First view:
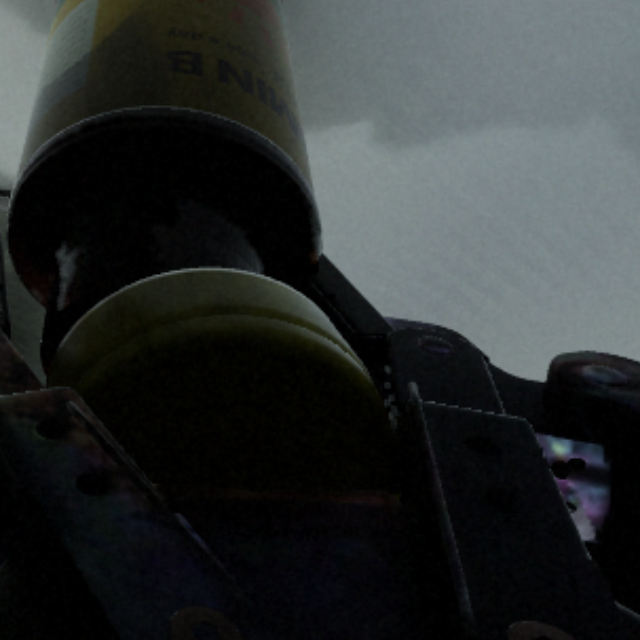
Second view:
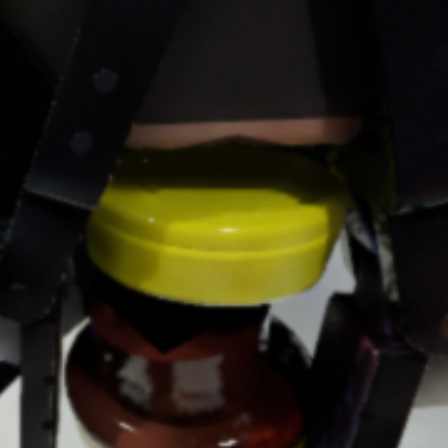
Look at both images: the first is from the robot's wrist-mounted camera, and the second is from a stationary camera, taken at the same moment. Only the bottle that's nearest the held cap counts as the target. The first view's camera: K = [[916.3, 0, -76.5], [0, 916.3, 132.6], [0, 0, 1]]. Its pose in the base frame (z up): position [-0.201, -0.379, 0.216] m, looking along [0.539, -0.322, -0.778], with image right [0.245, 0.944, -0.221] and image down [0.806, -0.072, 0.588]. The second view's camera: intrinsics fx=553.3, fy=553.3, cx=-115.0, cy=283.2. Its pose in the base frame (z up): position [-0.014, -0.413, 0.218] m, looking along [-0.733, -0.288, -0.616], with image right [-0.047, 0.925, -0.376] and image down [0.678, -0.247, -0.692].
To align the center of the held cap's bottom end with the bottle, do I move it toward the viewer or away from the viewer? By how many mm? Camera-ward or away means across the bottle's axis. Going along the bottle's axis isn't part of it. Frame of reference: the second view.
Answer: 4.9 mm toward

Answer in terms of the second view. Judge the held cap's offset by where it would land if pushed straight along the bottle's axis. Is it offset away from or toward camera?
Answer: Away
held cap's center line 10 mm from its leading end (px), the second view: (205, 199)
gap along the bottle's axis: 8.1 mm

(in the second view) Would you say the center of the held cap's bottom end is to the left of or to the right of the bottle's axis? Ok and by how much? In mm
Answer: 4.8 mm right

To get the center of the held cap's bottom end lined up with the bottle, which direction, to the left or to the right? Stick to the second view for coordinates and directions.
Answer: left
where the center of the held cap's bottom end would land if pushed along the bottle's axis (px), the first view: (194, 349)
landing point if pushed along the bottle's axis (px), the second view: (198, 276)
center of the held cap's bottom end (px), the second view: (196, 247)

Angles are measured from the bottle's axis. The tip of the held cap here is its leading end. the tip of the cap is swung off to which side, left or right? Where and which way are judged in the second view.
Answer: left

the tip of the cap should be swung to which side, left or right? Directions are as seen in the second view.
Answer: right
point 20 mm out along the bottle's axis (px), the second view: (165, 219)

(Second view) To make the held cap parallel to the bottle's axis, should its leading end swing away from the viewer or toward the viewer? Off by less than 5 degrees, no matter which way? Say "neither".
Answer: away

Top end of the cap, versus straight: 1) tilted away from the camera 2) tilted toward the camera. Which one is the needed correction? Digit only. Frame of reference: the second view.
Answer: 2
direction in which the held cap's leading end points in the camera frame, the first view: [0.04, -0.39, 0.92]
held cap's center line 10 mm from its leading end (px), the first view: (214, 450)
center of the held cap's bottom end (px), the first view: (195, 396)
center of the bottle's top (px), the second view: (171, 296)
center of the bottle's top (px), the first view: (153, 365)
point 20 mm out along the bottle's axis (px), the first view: (148, 490)
